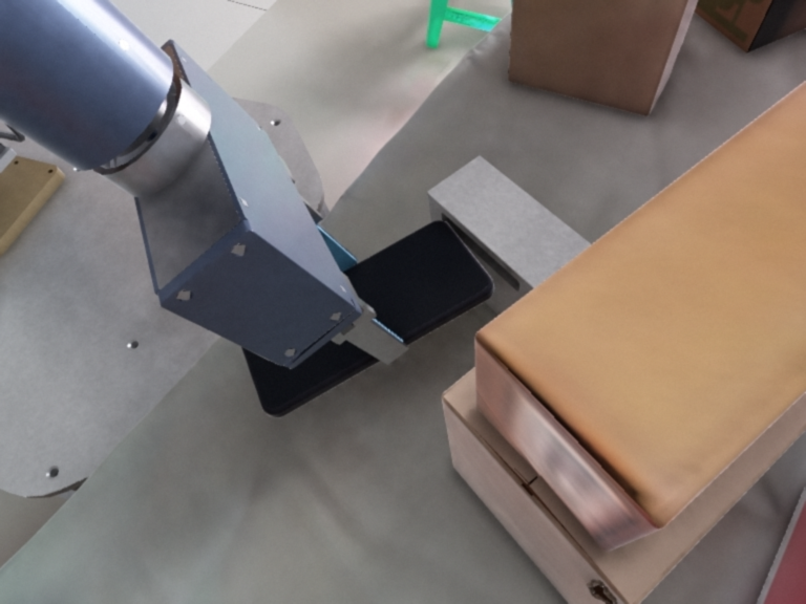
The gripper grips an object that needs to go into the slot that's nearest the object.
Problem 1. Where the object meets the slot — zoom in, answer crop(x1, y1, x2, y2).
crop(180, 90, 640, 550)
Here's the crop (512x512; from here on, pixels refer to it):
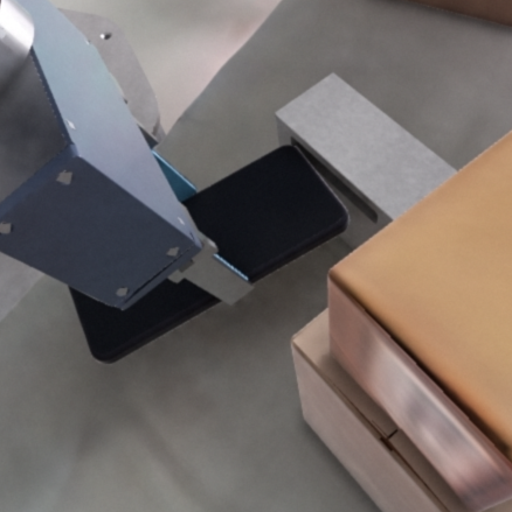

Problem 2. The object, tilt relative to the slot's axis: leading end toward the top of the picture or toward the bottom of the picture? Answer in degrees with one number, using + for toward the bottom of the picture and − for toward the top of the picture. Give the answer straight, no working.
7

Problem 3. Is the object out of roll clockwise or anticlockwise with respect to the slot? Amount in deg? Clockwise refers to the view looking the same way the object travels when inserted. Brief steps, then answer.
Across its leading end, its midline runs from [296, 147] to [351, 216]
Matched to the slot, that would run from [295, 142] to [352, 221]
So it's rolled about 9° anticlockwise
So: 9° anticlockwise

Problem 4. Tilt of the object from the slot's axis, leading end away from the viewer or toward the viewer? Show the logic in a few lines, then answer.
If it were straight, the object would be seen about 69° from end-on
It's seen about 78° from end-on
Its rear end leans 78 - 69 = 9° away from the viewer, so its leading end points toward the viewer
So: toward

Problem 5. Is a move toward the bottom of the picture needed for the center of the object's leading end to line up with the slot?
yes

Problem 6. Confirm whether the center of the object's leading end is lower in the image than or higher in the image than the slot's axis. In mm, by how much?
2.7 mm higher

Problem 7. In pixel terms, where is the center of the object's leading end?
[322, 180]

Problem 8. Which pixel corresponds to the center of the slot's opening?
[332, 178]

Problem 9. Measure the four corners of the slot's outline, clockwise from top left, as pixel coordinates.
[290, 134], [378, 214], [376, 225], [291, 147]

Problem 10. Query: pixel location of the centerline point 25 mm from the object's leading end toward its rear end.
[287, 200]

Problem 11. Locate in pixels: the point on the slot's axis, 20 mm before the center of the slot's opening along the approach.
[307, 196]

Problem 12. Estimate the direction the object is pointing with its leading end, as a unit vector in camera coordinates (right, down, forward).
[0.87, -0.49, 0.06]

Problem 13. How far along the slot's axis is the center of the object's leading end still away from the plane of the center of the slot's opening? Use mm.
7.4 mm

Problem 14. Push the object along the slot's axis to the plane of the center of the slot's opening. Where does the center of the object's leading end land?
[331, 173]

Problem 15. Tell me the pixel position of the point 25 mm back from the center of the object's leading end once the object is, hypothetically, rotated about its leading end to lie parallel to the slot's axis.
[291, 203]
